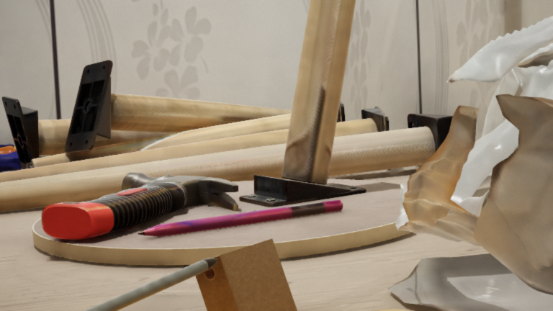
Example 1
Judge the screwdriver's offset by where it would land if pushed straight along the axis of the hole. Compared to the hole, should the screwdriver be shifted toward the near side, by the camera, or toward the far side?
Toward the far side, 8.1 mm.
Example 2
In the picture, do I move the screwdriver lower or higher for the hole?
Move it lower in the picture.
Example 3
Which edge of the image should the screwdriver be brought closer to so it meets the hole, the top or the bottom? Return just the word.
bottom
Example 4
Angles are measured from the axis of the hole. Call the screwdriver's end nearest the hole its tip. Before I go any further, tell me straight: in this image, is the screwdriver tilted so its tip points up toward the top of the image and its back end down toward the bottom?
Yes
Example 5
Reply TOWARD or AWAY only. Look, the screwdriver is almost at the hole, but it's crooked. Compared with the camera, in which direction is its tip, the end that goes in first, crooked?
AWAY
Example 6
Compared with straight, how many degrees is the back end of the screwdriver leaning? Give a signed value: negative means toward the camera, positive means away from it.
-4°
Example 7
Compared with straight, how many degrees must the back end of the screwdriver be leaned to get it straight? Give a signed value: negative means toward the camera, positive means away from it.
+4°
